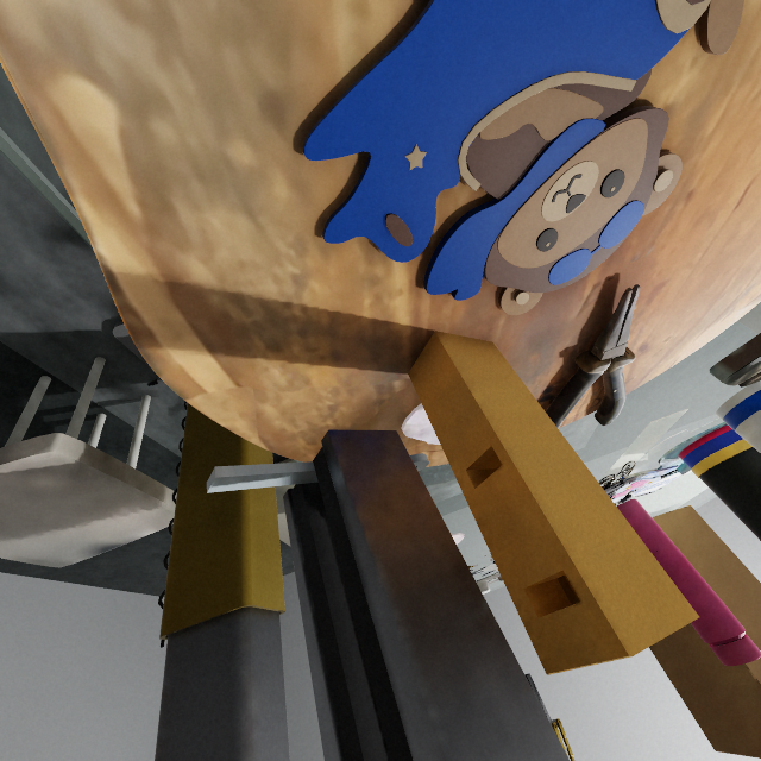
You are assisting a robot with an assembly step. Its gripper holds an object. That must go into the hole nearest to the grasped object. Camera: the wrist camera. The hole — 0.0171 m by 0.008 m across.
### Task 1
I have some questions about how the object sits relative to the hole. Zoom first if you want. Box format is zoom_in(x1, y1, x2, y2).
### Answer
zoom_in(370, 390, 490, 510)
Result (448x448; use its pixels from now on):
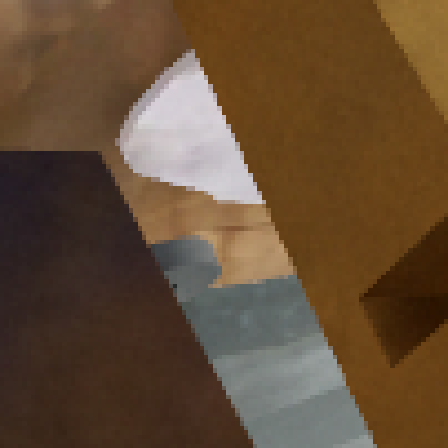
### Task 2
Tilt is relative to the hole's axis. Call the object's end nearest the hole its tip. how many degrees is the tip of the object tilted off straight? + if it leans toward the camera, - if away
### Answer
-8.7°
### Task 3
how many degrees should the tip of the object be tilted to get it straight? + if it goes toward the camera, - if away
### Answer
+8.7°
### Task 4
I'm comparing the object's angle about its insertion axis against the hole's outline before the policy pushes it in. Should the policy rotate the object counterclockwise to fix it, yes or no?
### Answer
Yes.
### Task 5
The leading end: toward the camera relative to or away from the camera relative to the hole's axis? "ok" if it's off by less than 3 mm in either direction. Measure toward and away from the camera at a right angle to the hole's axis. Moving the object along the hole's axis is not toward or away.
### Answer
ok
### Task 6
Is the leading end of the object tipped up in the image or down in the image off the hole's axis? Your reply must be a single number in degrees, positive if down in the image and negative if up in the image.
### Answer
-1.5
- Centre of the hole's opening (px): (422, 289)
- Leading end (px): (202, 276)
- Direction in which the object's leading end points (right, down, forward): [0.79, 0.10, 0.60]
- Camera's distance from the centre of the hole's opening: 13.6 cm
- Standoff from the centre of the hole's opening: 26 mm
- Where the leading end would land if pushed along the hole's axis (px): (415, 267)
